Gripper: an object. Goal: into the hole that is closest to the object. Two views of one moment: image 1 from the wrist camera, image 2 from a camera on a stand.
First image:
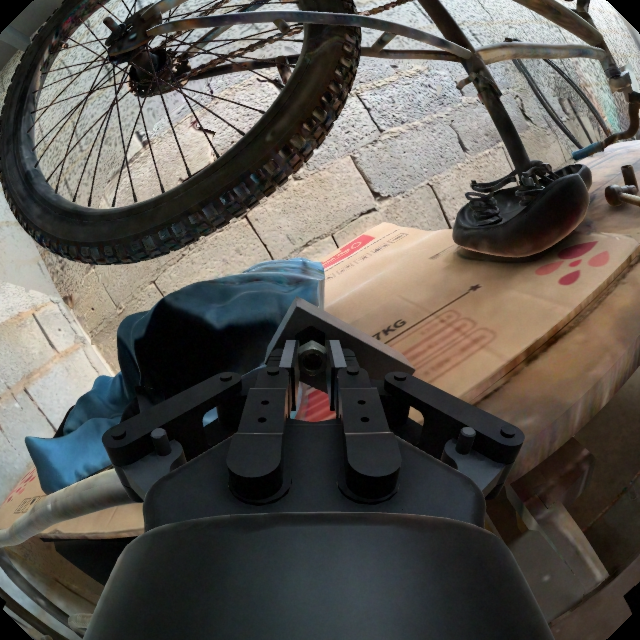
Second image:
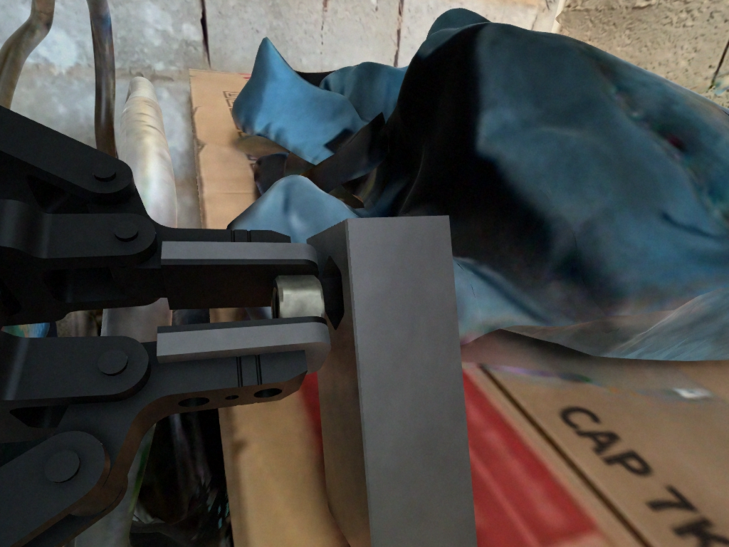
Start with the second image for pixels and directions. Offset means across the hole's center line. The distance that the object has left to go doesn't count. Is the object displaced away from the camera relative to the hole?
Yes
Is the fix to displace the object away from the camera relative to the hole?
No
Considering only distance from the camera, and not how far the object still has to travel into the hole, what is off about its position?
It is too far from the camera
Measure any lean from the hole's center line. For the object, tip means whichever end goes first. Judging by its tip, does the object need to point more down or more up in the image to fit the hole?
up
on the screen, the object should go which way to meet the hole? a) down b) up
b
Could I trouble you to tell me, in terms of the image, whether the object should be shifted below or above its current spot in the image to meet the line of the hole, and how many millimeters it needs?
Above, 3 mm
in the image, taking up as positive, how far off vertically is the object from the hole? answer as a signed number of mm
-3 mm
